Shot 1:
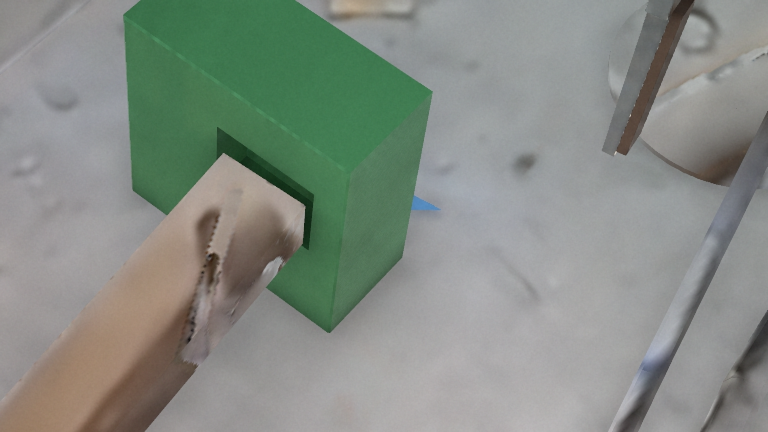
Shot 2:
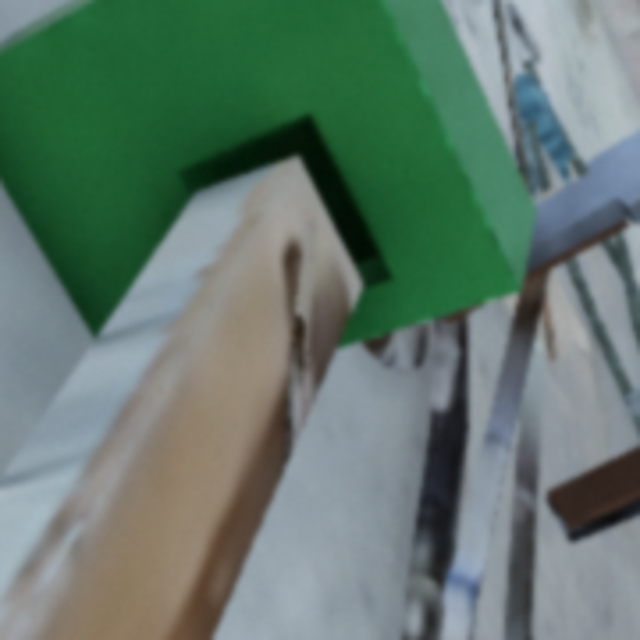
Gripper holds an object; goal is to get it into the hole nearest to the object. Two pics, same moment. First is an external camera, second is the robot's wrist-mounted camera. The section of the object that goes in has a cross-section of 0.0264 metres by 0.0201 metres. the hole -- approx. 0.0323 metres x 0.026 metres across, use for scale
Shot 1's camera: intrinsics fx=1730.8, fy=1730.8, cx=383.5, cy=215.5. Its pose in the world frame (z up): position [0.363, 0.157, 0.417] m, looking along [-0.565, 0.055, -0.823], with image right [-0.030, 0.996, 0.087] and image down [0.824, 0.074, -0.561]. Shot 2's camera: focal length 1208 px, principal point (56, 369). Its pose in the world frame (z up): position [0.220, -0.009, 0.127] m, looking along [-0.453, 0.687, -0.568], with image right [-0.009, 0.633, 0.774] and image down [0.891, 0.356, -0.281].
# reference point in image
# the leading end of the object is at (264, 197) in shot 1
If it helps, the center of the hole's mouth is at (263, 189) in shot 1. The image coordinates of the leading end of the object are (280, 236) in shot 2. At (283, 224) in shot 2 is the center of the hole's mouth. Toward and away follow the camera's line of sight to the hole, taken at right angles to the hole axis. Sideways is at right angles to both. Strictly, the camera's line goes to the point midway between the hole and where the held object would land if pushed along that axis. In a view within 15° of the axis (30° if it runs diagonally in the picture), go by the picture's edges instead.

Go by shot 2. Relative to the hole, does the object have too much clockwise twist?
Yes.
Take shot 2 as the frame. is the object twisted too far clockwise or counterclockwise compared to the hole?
clockwise
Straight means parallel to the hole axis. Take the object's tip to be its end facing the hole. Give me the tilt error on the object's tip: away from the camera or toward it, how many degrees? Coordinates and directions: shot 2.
Toward the camera, 5°
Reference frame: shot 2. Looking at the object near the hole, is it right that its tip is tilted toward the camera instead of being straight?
Yes
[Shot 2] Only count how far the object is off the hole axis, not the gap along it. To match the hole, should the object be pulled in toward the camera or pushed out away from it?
Pulled in
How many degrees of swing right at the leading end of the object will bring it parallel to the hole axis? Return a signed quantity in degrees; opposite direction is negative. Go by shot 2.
-1
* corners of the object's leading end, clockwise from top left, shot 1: (225, 150), (305, 205), (303, 243), (226, 189)
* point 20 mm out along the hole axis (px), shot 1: (212, 237)
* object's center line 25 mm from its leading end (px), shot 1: (203, 263)
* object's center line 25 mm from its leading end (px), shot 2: (233, 312)
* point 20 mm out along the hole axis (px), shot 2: (254, 277)
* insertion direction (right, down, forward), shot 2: [0.38, -0.51, 0.77]
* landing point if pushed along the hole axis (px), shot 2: (281, 234)
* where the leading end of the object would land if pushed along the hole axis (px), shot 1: (267, 194)
